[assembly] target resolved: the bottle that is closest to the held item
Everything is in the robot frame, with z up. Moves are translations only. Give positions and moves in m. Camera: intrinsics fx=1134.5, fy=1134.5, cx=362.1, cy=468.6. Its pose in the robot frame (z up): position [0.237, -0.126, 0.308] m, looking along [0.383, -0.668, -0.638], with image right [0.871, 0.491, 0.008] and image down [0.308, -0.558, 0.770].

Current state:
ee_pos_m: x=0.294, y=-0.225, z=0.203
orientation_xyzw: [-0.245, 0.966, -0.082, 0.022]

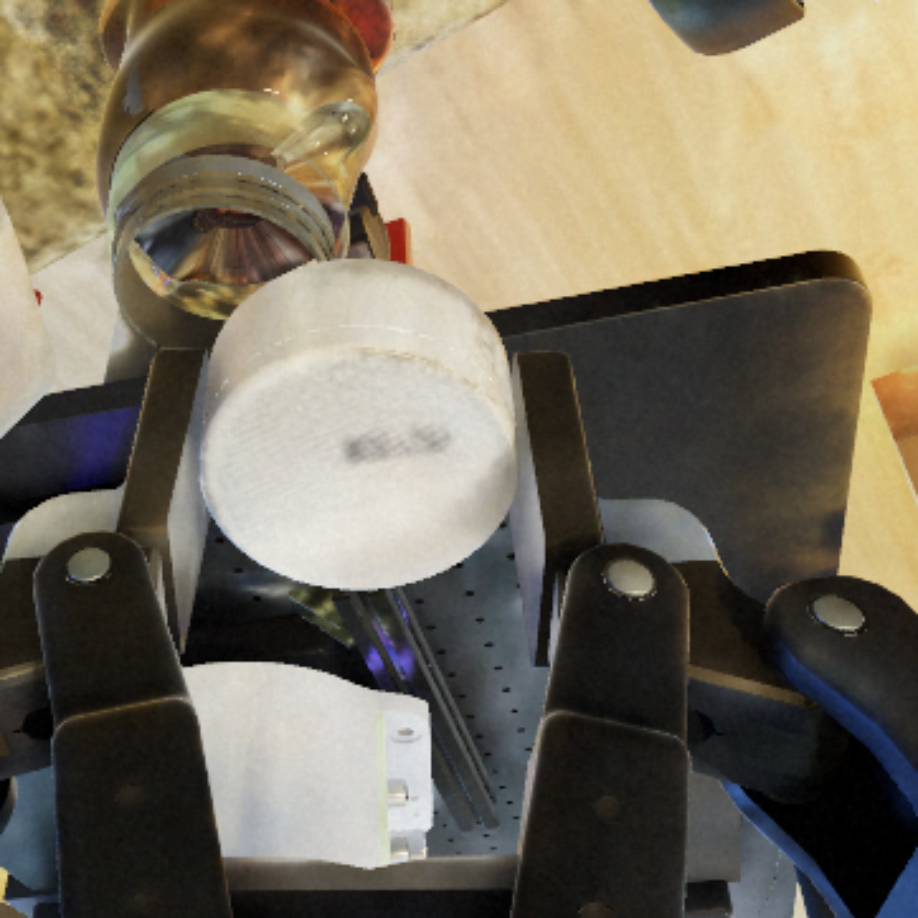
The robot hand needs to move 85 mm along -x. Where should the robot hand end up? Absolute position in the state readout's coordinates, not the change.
x=0.209, y=-0.225, z=0.203
